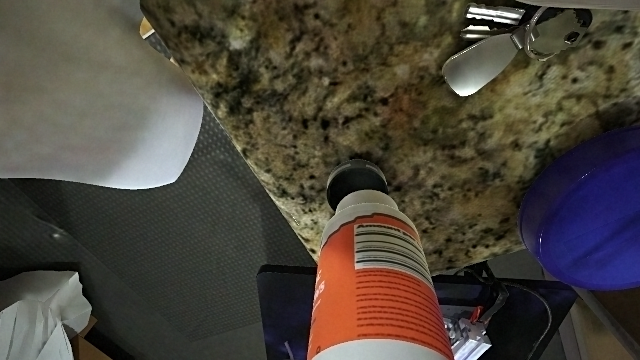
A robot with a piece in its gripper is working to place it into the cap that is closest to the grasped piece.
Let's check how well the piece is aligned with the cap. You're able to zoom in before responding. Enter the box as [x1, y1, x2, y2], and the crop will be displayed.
[220, 110, 470, 360]
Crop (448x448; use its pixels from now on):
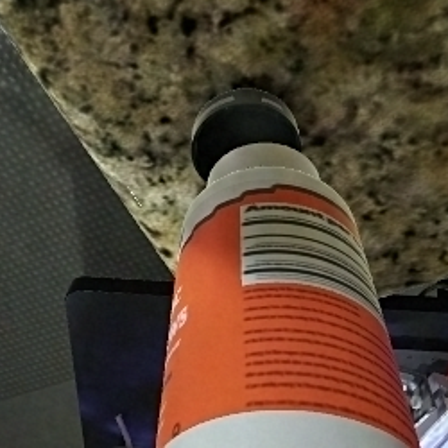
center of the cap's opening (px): (245, 153)
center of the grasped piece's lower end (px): (263, 189)
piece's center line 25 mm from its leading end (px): (267, 244)
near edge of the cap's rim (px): (240, 107)
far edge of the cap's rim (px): (250, 195)
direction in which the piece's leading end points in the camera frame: [0.08, -0.52, 0.85]
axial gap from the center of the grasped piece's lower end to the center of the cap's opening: 20.6 mm
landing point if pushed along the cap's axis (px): (259, 156)

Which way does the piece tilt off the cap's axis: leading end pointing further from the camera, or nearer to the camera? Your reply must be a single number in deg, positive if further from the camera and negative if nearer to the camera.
-2.8

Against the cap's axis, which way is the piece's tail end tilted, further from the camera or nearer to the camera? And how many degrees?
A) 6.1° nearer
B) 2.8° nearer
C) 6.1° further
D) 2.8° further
D

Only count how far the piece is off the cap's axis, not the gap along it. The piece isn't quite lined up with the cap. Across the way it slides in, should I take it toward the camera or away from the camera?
toward
